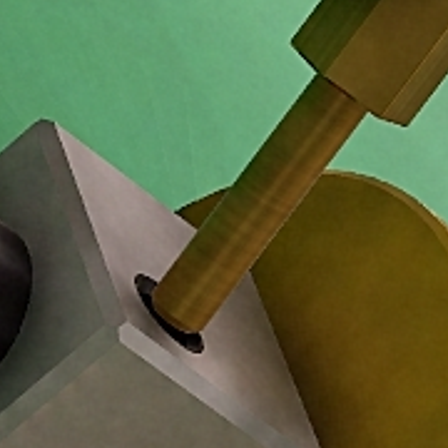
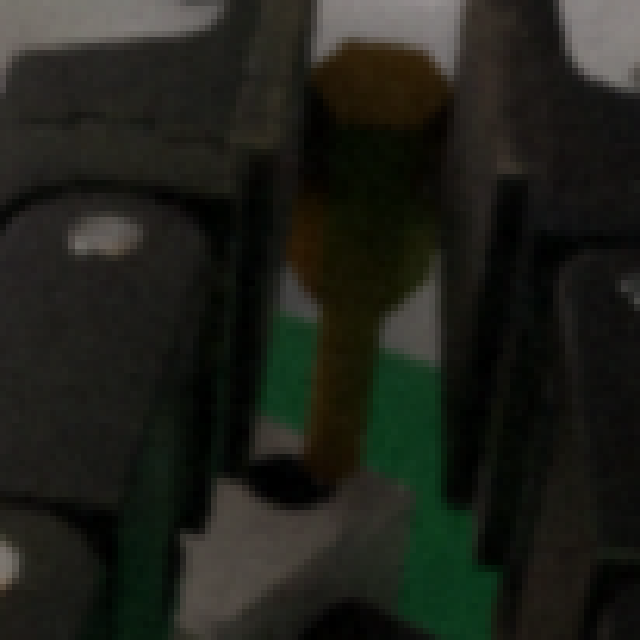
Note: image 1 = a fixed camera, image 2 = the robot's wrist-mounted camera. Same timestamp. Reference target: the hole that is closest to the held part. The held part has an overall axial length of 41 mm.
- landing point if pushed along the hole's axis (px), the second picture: x=329, y=475
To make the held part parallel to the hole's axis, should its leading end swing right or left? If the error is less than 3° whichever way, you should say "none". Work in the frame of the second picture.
none
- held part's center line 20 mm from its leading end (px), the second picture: x=354, y=296
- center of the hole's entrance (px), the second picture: x=290, y=481
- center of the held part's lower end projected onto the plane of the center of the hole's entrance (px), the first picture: x=162, y=326
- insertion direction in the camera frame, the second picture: [-0.10, 0.88, 0.47]
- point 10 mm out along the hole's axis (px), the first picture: x=262, y=234
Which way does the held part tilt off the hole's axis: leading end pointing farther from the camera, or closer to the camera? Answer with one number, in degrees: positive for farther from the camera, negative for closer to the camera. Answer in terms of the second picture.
14
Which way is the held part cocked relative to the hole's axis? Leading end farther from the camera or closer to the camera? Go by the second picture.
farther
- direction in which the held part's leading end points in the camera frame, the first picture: [-0.59, 0.78, 0.21]
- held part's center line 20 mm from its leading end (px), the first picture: x=324, y=116
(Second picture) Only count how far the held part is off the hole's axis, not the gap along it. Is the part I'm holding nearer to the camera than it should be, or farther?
It's farther than it should be.
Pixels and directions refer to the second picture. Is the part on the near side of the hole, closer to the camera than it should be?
No
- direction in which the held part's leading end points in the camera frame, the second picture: [-0.05, 0.75, 0.66]
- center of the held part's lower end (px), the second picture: x=331, y=467
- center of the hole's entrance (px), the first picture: x=169, y=313
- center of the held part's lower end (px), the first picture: x=170, y=319
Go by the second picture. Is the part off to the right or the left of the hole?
It's off to the right.
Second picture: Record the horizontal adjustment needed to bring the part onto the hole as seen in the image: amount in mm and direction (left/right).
3.3 mm left
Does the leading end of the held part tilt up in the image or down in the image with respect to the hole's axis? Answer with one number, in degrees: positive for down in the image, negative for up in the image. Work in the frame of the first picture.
13
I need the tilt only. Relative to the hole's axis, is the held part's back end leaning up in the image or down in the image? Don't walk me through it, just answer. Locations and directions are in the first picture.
up
